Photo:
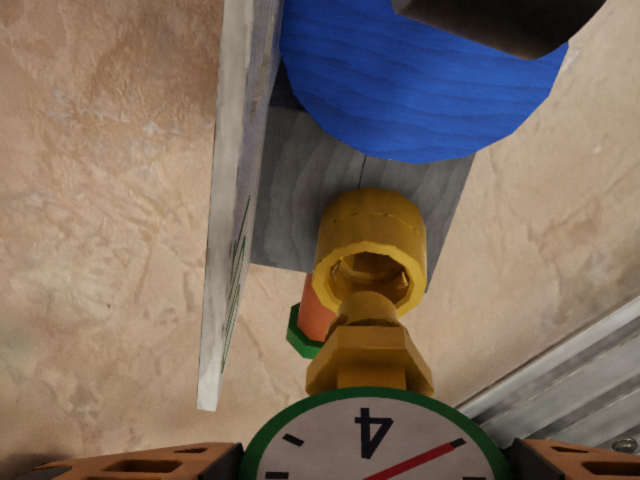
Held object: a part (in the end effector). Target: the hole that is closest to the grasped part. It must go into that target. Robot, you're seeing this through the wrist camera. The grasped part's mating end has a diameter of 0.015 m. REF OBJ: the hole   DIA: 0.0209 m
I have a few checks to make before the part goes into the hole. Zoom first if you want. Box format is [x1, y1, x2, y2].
[220, 130, 570, 480]
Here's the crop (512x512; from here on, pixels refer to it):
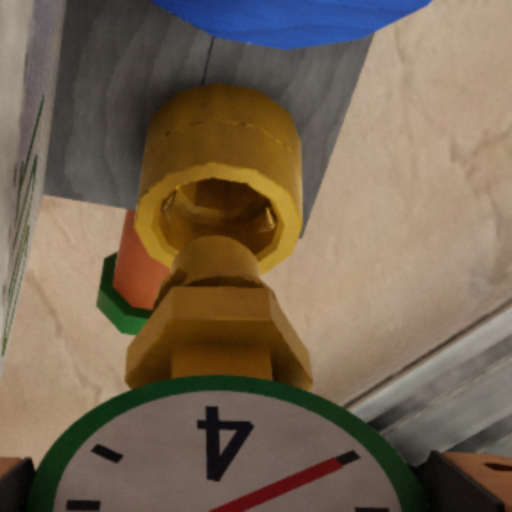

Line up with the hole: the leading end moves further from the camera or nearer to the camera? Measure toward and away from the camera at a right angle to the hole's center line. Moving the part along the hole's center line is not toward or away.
further

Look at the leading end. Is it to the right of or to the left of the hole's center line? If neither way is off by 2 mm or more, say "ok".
ok

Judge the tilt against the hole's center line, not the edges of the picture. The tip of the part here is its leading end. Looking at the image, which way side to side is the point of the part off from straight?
Left

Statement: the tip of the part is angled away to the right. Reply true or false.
false

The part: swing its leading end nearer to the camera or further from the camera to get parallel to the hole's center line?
nearer

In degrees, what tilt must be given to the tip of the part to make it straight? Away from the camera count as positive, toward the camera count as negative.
-12°
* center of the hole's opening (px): [217, 226]
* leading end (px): [214, 267]
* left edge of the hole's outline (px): [155, 222]
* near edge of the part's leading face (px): [216, 231]
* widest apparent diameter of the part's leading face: 86 px
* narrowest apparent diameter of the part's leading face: 70 px
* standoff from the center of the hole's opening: 11.5 mm
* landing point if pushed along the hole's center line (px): [217, 219]
